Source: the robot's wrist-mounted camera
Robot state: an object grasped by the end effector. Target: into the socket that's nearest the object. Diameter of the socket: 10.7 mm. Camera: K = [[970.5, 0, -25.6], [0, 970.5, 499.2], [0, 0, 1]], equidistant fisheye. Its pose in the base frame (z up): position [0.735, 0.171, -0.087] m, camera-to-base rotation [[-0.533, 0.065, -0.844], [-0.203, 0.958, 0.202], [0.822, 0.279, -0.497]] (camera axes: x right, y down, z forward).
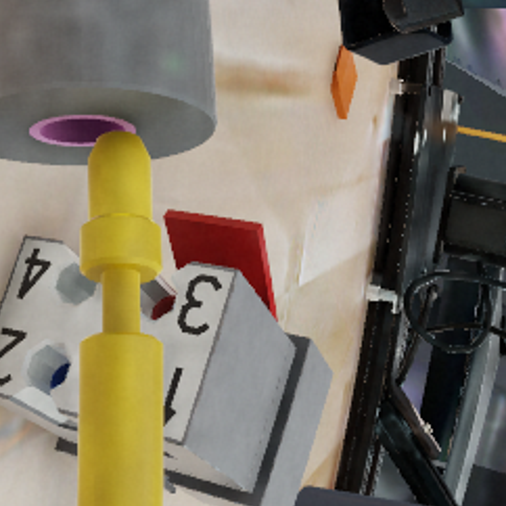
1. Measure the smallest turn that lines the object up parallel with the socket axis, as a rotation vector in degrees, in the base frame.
[-3, -2, 8]
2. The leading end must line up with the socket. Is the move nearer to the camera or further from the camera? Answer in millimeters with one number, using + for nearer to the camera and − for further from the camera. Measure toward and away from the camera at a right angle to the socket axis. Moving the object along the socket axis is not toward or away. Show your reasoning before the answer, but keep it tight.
Leading end at [118, 139], socket at [82, 131]
Gap along the axis ≈ 2.1 mm
Pushed straight in, it lands at [118, 122]
Its miss has a component of 8.3 px nearer to the camera
Scale that way ≈ 2.42 px/mm
Offset = 8.3 / 2.42 = 3.4 mm
Answer: -3.4
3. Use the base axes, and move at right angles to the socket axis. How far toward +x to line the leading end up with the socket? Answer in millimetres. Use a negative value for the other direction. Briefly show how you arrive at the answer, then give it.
Move to the right ≈ -4.4 mm, along [-0.42, -0.22, 0.88]
Move further from the camera ≈ 3.4 mm, along [-0.91, 0.10, -0.40]
x: -4.4 × -0.42 + 3.4 × -0.91 = -1.2 mm
Answer: -1.2
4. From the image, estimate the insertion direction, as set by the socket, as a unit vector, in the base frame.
[0.00, -0.97, -0.24]
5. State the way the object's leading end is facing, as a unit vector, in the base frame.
[-0.15, -0.94, -0.30]
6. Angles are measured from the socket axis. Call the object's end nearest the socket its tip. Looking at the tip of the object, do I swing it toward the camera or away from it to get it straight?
Toward
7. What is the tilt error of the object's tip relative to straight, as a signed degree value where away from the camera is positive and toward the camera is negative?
+9°
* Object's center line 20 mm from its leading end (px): [121, 295]
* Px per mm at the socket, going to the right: 8.0
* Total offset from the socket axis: 5.6 mm
